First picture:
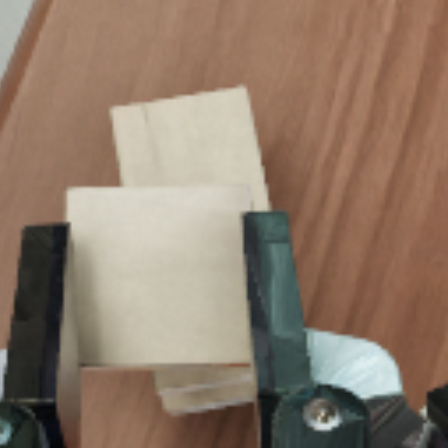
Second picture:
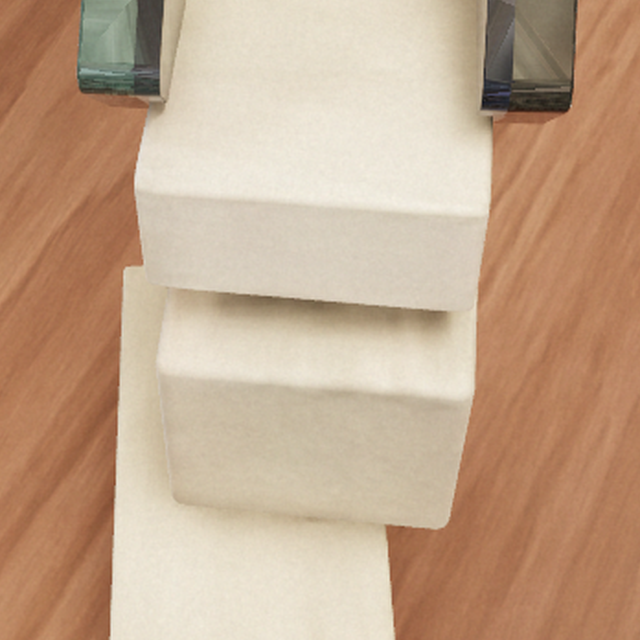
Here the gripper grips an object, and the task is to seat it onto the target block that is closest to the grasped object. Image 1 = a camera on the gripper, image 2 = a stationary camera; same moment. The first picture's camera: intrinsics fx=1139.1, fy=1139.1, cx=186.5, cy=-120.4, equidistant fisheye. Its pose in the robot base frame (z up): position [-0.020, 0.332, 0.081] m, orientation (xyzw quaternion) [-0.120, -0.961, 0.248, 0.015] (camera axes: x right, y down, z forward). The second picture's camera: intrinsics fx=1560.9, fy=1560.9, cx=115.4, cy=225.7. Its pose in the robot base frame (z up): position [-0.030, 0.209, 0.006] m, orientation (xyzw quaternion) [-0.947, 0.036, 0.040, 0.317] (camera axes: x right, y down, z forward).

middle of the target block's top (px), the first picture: [161, 269]
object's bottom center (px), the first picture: [164, 285]
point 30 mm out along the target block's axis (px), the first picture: [151, 238]
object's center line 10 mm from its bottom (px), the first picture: [161, 277]
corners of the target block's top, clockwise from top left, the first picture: [76, 188], [241, 181], [251, 351], [78, 358]
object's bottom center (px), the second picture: [320, 177]
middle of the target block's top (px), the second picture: [324, 247]
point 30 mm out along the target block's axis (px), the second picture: [327, 32]
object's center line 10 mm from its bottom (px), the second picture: [321, 107]
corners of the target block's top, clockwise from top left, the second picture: [192, 119], [482, 134], [476, 395], [151, 369]
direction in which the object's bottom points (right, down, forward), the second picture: [0.09, 0.61, 0.79]
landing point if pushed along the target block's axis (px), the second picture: [319, 215]
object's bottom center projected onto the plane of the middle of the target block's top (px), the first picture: [166, 290]

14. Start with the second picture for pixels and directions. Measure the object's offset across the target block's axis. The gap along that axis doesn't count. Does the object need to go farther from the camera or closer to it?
Closer to the camera, by 3.8 mm.

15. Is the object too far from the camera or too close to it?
Too far from the camera, by 3.8 mm.

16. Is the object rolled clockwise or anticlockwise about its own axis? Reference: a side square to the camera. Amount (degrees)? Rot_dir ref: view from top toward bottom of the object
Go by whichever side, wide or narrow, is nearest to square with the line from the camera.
clockwise, 4°

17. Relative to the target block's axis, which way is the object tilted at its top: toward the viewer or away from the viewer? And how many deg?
away, 1°

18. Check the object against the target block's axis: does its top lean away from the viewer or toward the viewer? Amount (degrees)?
away, 1°

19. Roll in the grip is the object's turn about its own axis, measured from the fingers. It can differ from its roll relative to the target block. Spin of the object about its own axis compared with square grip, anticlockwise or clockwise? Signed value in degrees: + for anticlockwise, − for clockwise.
-2

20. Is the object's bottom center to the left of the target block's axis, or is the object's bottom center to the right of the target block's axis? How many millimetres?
left, 0.4 mm

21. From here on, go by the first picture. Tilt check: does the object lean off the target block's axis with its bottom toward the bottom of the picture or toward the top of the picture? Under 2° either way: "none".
none

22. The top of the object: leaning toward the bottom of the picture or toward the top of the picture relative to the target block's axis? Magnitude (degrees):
down, 1°
